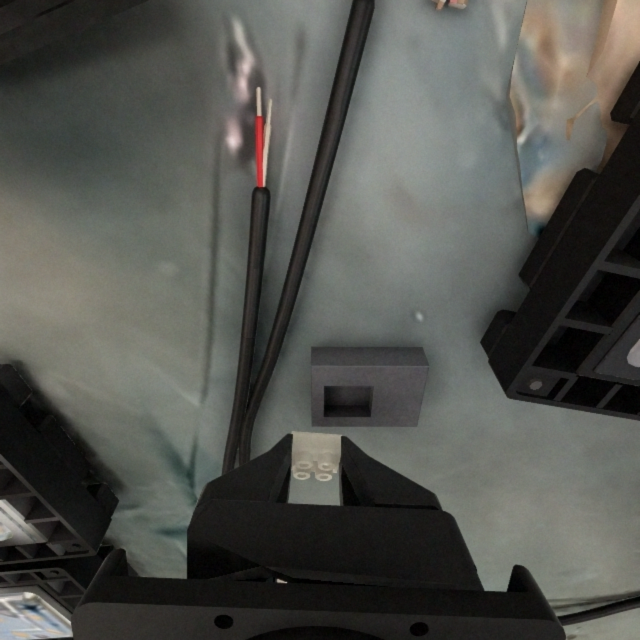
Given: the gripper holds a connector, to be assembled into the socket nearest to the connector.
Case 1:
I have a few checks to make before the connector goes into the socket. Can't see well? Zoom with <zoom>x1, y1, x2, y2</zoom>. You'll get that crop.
<zoom>190, 340, 390, 540</zoom>
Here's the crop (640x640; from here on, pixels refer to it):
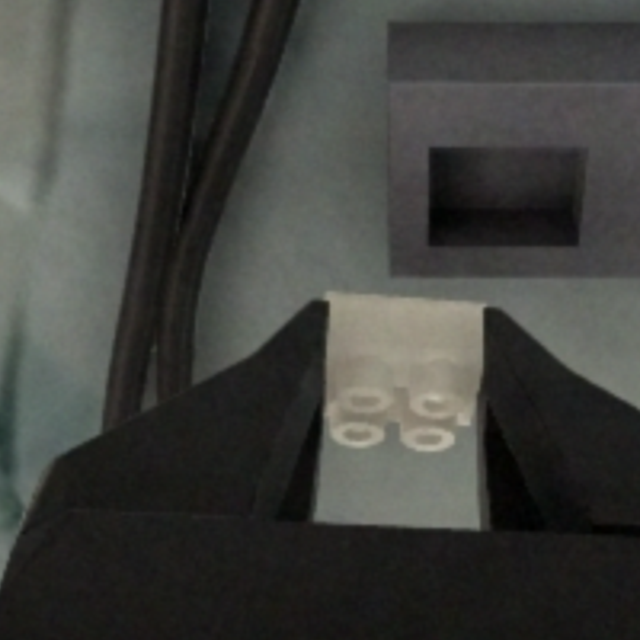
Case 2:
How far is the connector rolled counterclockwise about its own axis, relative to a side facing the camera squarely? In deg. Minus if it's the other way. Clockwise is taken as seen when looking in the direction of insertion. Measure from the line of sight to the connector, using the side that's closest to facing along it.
-6
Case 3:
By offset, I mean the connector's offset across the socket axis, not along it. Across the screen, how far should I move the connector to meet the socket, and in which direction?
17.3 mm to the right
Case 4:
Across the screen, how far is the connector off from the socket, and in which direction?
17.3 mm to the left
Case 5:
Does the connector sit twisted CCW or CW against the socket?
It sits twisted 7° CW.
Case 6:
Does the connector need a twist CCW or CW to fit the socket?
It needs a 7° twist CCW.
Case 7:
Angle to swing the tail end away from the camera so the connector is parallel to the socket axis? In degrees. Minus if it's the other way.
-10
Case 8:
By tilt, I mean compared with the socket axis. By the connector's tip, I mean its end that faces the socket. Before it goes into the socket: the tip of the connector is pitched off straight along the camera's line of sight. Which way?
Toward the lens
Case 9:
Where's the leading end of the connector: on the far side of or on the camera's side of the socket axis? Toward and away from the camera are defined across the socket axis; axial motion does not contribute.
Far side
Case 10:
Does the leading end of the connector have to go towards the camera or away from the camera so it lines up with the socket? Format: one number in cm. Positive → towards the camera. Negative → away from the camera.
0.77
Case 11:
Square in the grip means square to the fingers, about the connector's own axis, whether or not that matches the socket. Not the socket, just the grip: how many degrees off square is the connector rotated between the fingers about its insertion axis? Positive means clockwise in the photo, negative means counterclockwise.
4°
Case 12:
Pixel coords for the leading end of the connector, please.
[399, 327]
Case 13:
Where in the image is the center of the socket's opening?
[505, 198]
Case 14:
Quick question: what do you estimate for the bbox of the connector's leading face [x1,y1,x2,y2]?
[317, 286, 486, 365]
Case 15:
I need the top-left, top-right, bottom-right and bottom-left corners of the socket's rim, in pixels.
[428, 147], [588, 147], [578, 247], [427, 246]
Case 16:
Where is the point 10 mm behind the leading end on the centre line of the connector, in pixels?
[397, 390]
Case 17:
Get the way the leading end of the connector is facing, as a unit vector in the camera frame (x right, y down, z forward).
[0.01, -0.69, 0.73]
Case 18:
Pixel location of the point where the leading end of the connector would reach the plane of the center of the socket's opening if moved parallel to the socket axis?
[400, 235]
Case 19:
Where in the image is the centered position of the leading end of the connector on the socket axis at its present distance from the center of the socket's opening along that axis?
[513, 290]
